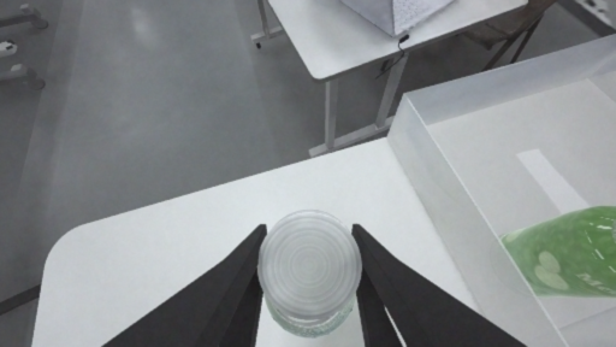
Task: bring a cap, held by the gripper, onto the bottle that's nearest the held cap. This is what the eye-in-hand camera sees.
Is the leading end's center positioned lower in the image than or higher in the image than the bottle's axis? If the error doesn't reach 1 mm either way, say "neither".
higher

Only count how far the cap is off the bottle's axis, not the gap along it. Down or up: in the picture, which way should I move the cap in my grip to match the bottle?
down

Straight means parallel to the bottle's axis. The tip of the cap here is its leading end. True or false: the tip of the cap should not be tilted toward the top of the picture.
True

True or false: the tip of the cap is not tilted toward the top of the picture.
False
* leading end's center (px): (309, 257)
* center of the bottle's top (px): (305, 279)
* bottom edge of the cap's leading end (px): (310, 306)
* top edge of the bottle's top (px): (305, 240)
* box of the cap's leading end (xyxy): [262, 209, 357, 306]
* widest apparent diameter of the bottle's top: 82 px
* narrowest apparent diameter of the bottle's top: 75 px
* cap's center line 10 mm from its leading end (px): (309, 264)
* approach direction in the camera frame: [0.06, 0.44, 0.90]
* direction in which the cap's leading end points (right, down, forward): [0.03, 0.08, 1.00]
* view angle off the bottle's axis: 5°

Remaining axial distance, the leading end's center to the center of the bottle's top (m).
Hard to tell when looking along the axis: roughly 0.0030 to 0.0170 m. A look from the side would settle it.
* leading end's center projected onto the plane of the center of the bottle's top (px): (311, 261)
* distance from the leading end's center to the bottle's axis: 0.0081 m
